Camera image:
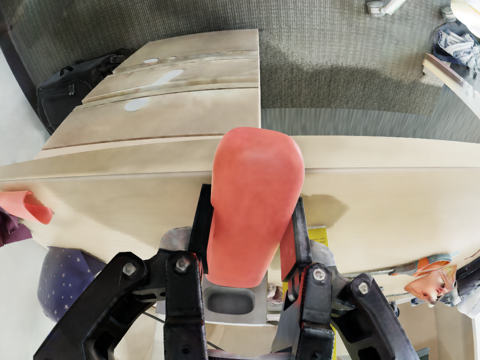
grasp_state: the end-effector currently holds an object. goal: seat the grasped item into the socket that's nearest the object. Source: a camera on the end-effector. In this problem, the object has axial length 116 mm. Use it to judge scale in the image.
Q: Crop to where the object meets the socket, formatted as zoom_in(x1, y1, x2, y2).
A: zoom_in(120, 90, 380, 350)
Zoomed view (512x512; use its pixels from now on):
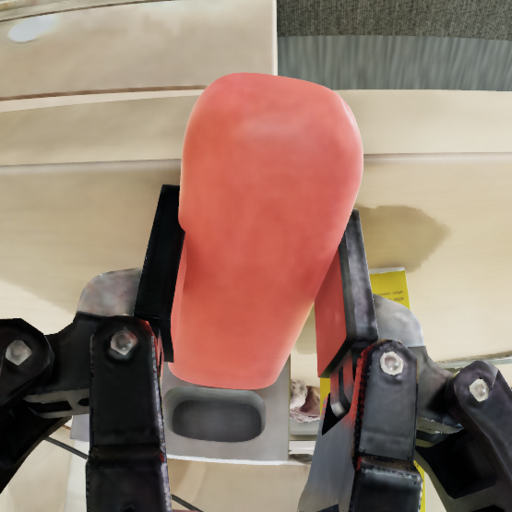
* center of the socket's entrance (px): [213, 414]
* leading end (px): [223, 362]
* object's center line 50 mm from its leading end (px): [241, 293]
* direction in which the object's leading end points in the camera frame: [-0.12, 0.73, 0.67]
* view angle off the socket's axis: 9°
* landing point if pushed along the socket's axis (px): [224, 373]
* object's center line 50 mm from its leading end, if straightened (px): [219, 315]
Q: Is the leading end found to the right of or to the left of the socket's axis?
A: right
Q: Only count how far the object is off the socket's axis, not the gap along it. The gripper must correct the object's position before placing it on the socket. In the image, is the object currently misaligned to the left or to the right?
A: To the right
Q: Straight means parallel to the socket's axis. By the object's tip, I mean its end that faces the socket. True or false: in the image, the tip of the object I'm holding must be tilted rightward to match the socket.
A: True
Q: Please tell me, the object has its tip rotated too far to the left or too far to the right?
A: Too far to the left.
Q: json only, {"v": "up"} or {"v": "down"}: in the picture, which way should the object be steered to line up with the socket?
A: {"v": "down"}
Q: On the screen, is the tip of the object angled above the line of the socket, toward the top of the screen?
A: No
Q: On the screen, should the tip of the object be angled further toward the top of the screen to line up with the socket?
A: Yes
